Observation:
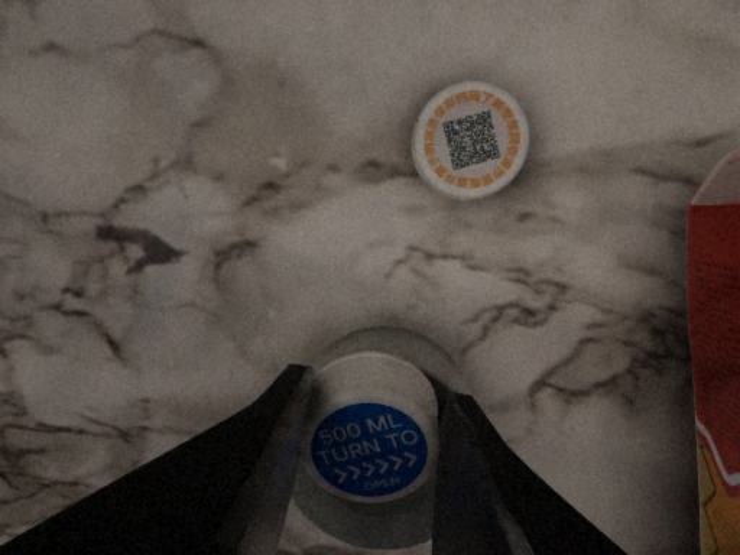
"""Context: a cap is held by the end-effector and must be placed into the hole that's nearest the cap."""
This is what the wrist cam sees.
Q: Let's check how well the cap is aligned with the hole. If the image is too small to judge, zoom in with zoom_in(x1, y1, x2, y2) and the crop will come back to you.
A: zoom_in(130, 95, 590, 555)
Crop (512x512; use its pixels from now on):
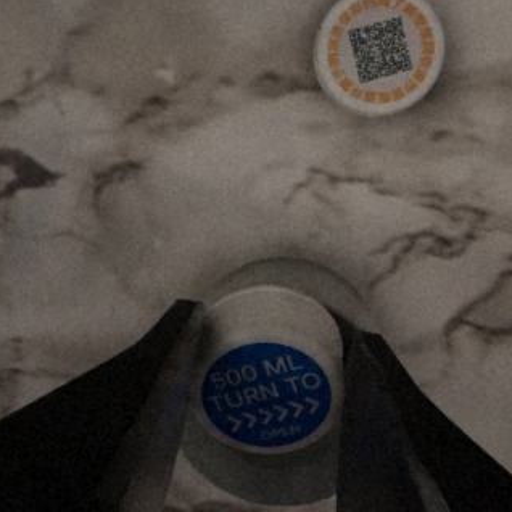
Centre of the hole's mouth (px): (276, 404)
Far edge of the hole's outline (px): (265, 467)
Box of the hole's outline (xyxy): [206, 337, 348, 469]
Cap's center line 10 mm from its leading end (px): (267, 379)
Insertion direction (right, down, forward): [0.09, -0.17, 0.98]
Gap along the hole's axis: 5.1 mm
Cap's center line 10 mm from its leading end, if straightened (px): (263, 370)
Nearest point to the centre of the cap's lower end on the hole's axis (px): (274, 417)
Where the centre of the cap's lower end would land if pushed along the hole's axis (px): (270, 338)
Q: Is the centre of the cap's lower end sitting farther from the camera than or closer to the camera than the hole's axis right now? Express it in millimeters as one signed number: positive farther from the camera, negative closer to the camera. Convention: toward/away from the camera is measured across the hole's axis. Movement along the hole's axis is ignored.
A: -15.3
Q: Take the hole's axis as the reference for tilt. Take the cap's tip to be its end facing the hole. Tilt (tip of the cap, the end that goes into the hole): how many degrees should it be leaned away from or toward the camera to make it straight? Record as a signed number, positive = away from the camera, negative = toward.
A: 11.2°
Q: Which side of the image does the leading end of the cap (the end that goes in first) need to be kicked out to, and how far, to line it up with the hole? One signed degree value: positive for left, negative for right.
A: -5.0°
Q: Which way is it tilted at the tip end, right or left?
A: left
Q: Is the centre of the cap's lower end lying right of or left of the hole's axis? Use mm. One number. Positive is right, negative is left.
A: -3.7
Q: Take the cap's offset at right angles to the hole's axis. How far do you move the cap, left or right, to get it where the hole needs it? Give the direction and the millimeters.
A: 3.7 mm right
